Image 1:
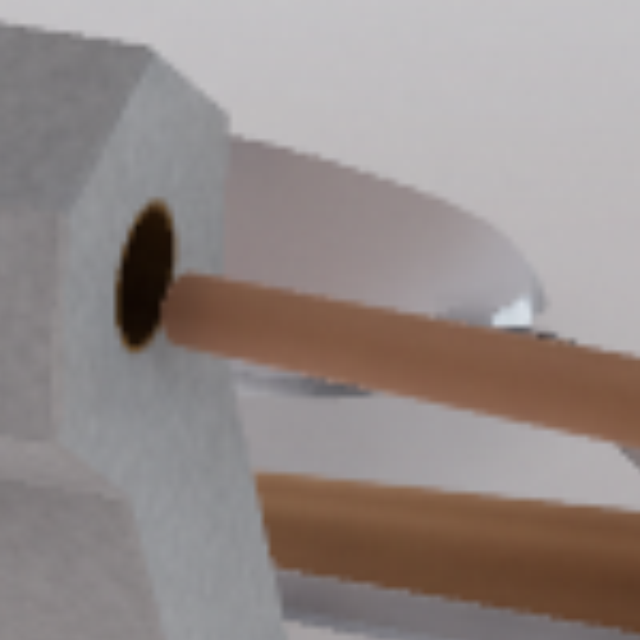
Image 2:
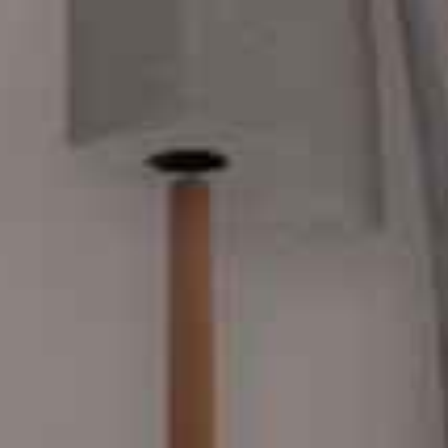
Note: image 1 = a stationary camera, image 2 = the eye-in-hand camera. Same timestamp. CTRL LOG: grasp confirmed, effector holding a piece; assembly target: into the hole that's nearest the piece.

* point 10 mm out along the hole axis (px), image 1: [301, 302]
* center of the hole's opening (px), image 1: [145, 276]
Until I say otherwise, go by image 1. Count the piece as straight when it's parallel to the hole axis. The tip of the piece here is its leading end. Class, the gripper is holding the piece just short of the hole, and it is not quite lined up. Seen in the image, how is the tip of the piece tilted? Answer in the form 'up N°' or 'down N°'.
up 2°
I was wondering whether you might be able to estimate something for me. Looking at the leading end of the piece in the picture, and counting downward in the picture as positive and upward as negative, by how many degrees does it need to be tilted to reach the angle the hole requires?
+2°
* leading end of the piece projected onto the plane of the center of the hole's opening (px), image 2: [189, 166]
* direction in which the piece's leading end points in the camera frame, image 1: [-0.91, -0.17, 0.37]
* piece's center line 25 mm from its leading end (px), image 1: [562, 386]
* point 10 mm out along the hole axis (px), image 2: [189, 247]
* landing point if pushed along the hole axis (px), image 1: [145, 302]
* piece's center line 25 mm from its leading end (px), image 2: [190, 398]
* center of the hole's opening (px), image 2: [187, 162]
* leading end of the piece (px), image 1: [171, 306]
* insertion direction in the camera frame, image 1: [-0.92, -0.14, 0.37]
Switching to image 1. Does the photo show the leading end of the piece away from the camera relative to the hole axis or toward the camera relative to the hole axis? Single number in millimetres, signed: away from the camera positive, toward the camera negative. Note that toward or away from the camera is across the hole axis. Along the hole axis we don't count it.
0.7
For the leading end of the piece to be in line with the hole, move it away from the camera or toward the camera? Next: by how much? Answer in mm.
toward, 0.7 mm
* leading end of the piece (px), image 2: [189, 180]
